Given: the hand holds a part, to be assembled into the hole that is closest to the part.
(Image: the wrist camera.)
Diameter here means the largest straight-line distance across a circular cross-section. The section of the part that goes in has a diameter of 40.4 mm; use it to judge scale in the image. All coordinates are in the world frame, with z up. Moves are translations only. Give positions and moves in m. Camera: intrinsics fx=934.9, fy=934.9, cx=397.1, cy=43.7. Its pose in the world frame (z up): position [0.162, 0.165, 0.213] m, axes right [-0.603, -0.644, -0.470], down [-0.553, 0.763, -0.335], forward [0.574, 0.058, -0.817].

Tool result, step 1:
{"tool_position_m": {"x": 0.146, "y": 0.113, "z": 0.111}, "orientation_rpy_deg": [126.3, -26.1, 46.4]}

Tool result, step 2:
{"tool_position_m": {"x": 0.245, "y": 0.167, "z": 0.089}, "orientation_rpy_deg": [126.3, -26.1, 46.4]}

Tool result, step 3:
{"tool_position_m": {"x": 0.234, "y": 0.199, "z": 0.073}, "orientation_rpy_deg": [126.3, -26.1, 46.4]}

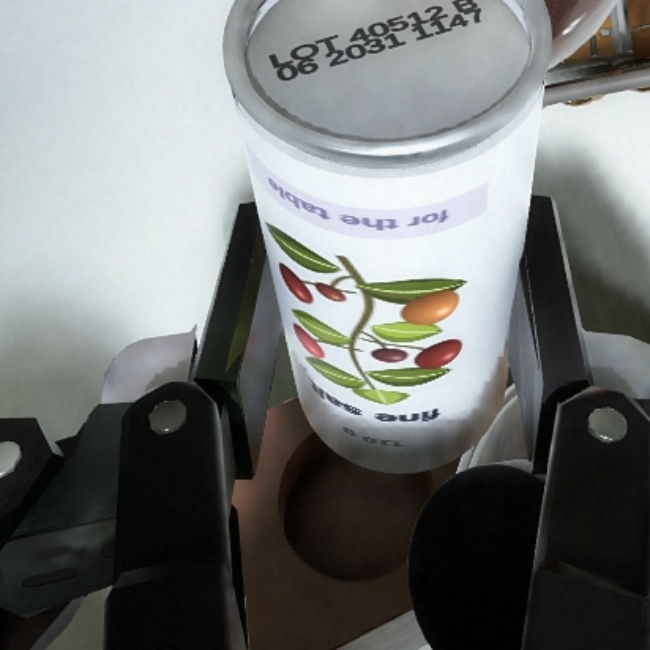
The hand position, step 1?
{"x": 0.146, "y": 0.113, "z": 0.111}
